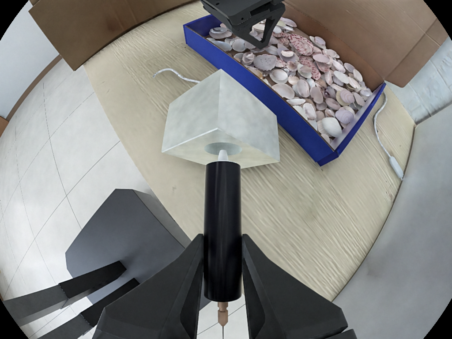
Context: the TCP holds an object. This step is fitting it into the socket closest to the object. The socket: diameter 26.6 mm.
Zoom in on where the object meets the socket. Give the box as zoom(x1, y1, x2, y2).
zoom(110, 80, 310, 280)
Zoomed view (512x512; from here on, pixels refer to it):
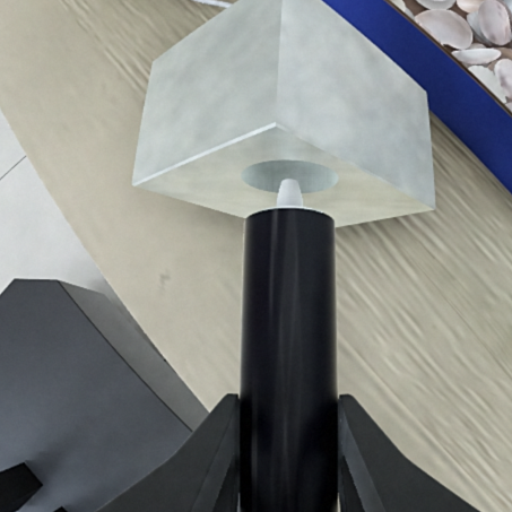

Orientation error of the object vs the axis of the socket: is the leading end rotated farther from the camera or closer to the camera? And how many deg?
Farther, 5°

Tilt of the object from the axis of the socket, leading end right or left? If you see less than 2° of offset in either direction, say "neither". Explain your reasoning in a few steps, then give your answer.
Leading end at [289, 182]
50 mm back along its center line: [289, 371]
If it were straight, that would be at [283, 371]
The difference has a component of 5.2 px right
At about 4.04 px/mm, that's 5.2 / 4.04 = 1.3 mm
Its back end leans asin(1.3 / 50) = 1° that way, so its leading end points left
Answer: neither

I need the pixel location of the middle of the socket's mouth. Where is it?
[289, 178]

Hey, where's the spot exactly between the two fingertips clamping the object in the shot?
[288, 413]

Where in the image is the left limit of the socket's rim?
[240, 177]

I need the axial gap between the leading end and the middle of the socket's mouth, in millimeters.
1.2 mm

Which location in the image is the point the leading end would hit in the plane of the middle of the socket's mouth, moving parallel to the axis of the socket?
[289, 178]

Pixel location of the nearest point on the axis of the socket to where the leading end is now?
[289, 182]
